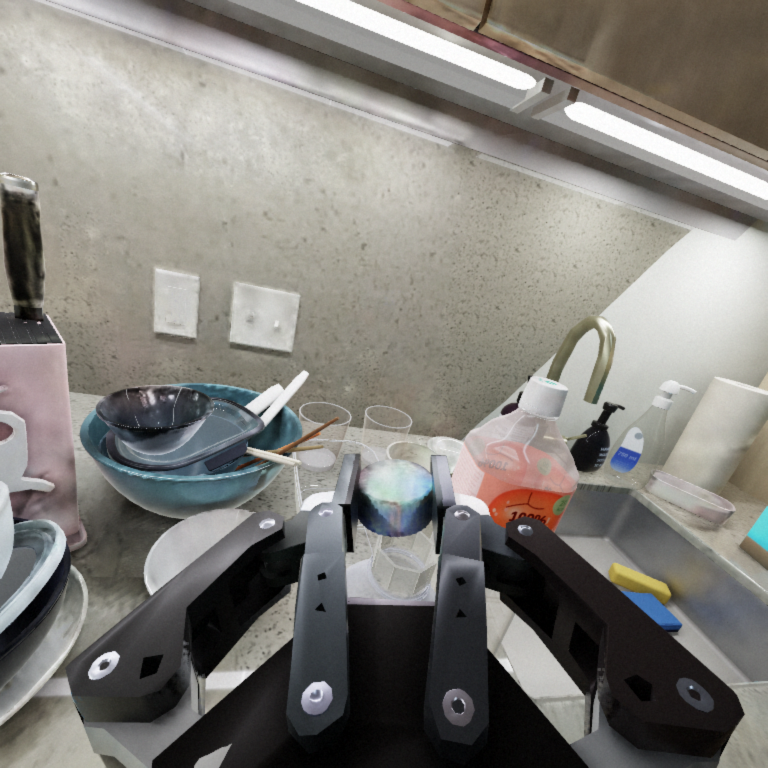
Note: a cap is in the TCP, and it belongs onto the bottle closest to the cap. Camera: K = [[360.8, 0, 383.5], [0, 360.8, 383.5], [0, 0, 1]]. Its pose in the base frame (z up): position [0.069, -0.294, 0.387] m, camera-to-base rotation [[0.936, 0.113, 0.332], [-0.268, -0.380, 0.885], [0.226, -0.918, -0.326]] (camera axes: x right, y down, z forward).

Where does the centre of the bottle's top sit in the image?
[407, 546]
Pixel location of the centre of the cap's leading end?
[394, 509]
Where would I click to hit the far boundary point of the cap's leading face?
[402, 487]
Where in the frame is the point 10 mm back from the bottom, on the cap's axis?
[395, 490]
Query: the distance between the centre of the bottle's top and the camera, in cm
17.7 cm
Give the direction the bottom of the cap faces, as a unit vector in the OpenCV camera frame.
[-0.01, 0.95, 0.32]
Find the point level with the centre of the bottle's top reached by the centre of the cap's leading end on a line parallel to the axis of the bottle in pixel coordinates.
[386, 537]
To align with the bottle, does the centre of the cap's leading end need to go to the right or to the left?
Right
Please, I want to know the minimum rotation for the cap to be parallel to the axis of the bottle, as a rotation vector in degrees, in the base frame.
[4, 12, 0]
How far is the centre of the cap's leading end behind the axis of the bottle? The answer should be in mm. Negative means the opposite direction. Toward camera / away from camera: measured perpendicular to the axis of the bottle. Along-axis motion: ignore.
1
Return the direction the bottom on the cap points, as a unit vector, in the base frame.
[0.21, -0.07, -0.98]
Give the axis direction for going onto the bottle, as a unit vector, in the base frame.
[0.00, 0.00, -1.00]
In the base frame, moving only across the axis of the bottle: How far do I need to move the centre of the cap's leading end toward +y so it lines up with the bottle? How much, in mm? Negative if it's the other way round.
-6
